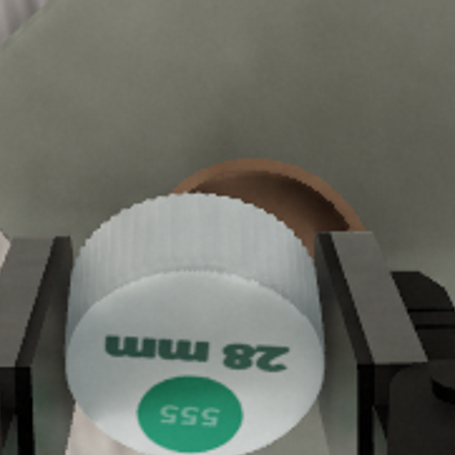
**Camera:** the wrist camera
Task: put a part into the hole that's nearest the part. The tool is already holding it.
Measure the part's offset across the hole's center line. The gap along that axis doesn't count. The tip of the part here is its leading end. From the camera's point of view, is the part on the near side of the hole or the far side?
The near side.
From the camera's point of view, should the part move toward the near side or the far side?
Toward the far side.
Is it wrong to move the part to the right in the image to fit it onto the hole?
No
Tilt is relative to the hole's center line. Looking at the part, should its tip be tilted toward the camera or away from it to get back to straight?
away
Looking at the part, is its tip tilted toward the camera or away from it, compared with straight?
toward
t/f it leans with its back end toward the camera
false
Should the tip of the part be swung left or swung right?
It should be swung right.
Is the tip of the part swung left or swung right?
It's swung left.
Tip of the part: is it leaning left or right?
Left.
